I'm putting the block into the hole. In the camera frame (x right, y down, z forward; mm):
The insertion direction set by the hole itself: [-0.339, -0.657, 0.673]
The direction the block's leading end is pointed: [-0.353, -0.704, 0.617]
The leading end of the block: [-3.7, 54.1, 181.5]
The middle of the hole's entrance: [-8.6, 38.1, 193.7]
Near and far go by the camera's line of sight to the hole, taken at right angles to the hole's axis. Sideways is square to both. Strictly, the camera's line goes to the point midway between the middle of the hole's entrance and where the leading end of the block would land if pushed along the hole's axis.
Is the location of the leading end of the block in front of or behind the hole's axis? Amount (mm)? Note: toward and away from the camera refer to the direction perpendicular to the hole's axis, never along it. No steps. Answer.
2.6 mm behind

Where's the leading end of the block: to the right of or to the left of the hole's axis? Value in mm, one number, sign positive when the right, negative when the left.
-2.6

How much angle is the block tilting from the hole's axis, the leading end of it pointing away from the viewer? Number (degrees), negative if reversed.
-4.2
